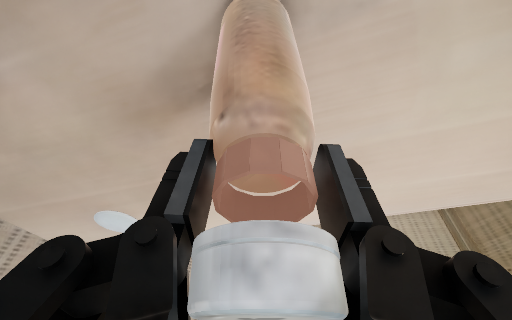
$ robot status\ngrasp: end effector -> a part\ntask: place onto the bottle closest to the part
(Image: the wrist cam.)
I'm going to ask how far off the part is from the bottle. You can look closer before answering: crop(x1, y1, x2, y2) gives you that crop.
crop(130, 80, 370, 320)
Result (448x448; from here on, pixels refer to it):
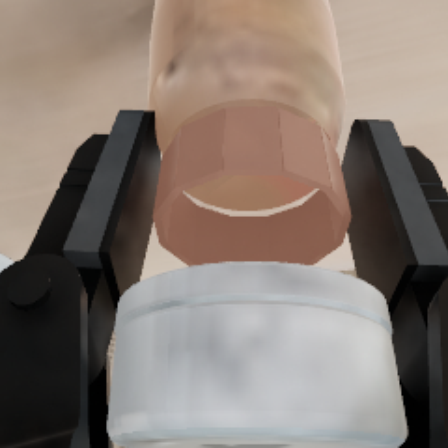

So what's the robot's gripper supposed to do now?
Tilt the part's back end 6° to the near side, pivoting on its leading end. Then push it straight on.

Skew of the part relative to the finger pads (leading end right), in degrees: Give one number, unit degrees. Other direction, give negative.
-1

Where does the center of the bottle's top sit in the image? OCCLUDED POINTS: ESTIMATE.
(251, 232)

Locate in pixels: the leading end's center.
(251, 313)

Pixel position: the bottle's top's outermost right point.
(350, 231)

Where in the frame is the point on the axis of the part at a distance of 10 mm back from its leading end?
(252, 385)

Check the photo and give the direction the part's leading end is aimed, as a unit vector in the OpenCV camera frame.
[0.01, -0.79, 0.61]

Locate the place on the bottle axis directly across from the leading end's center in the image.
(252, 312)

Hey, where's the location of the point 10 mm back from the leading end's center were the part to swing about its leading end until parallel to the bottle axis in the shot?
(252, 383)

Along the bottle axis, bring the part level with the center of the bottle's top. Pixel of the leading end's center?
(250, 233)
